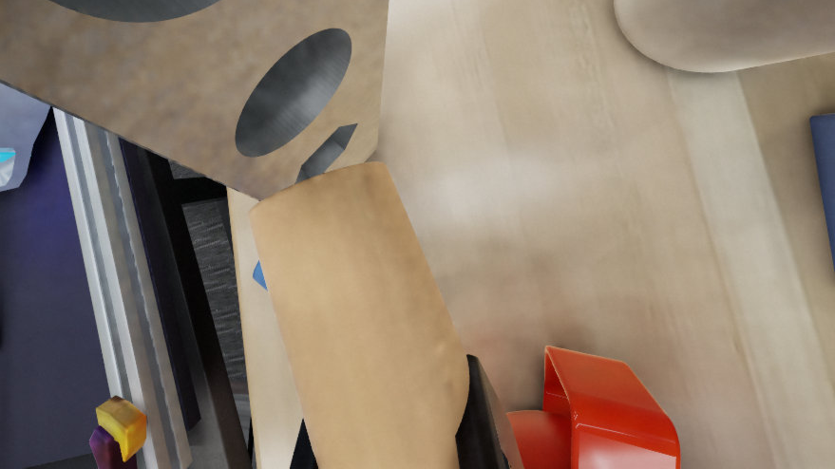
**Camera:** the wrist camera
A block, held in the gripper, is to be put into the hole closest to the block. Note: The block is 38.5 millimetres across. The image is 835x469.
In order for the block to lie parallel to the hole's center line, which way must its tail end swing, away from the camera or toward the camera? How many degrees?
away, 2°
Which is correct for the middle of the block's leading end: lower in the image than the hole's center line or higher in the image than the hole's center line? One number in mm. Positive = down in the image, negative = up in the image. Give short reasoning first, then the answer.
Leading end at (318, 190), hole at (298, 97)
Gap along the axis ≈ 17.0 mm
Pushed straight in, it lands at (273, 148)
Its miss has a component of 53.9 px down in the image
Scale that way ≈ 3.85 px/mm
Offset = 53.9 / 3.85 = 14.0 mm
So: 14.0
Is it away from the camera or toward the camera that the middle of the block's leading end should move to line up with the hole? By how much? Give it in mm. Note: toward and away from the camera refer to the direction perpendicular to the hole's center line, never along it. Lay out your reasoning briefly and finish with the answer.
Leading end at (318, 190), hole at (298, 97)
Gap along the axis ≈ 17.0 mm
Pushed straight in, it lands at (273, 148)
Its miss has a component of 16.7 px away from the camera
Scale that way ≈ 1.45 px/mm
Offset = 16.7 / 1.45 = 11.5 mm
So: toward, 11.5 mm
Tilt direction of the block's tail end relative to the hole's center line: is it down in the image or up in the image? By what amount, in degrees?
down, 26°
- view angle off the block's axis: 80°
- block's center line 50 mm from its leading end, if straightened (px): (479, 345)
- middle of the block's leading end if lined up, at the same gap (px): (349, 141)
